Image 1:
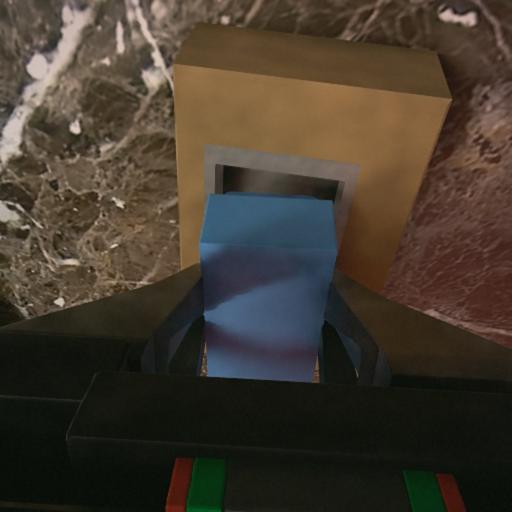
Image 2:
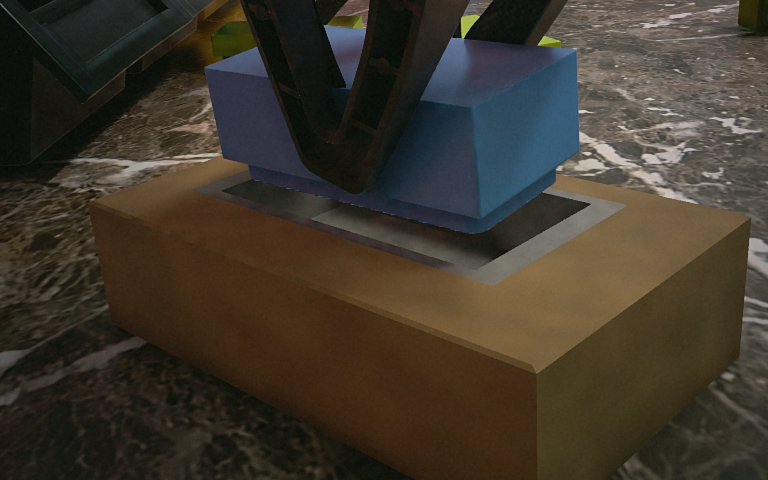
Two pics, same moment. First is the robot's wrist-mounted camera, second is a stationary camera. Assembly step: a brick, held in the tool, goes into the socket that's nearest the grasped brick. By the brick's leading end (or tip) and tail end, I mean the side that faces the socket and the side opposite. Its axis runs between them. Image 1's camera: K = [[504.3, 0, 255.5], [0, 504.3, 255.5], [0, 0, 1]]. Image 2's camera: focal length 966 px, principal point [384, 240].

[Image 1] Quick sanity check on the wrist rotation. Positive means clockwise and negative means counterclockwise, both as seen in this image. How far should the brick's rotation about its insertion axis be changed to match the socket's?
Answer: 2.6°

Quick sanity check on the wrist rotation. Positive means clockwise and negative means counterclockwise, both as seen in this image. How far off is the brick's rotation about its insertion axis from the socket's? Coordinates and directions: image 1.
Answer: -2.6°

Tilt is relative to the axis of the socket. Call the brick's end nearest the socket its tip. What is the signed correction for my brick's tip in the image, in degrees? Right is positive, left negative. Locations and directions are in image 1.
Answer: 4.2°
